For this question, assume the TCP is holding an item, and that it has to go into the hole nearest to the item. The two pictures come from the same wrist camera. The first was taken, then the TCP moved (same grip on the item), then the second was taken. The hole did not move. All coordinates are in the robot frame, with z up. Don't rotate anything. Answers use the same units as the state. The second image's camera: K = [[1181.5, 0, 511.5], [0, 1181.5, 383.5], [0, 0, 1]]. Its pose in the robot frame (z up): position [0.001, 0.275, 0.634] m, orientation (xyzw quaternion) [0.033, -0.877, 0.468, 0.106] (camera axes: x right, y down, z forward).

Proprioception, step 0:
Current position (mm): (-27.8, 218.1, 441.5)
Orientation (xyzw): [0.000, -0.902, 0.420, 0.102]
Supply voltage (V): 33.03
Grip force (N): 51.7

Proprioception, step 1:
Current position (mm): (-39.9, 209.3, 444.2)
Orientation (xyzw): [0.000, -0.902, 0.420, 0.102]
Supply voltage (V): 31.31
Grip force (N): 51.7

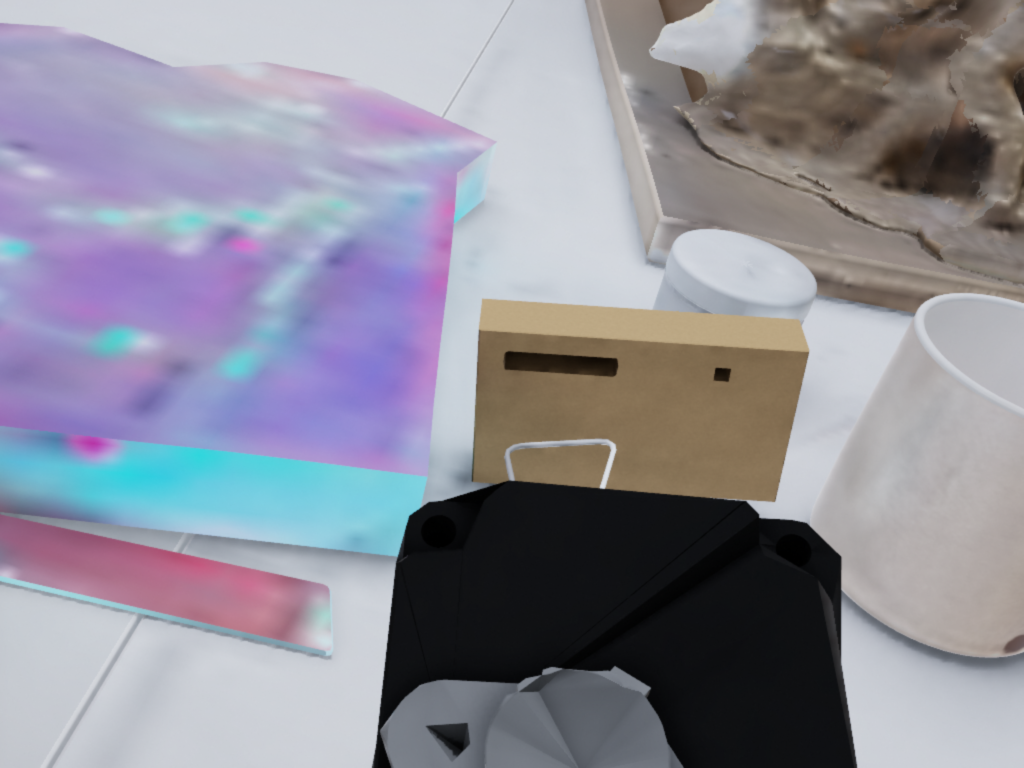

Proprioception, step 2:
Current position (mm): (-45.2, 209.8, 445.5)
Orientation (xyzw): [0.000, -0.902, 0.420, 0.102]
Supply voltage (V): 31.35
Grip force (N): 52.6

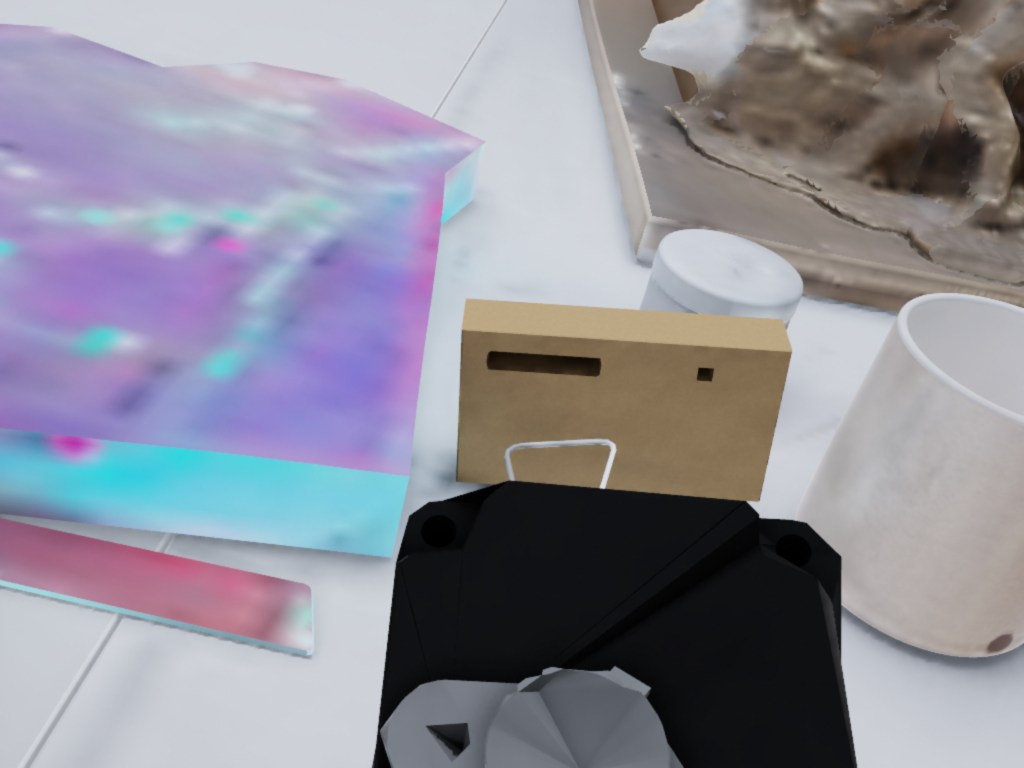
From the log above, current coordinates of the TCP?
(-45.2, 209.8, 445.5)

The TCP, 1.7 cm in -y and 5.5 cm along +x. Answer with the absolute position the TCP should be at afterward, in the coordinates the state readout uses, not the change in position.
(9.8, 192.8, 445.5)

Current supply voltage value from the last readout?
31.35 V
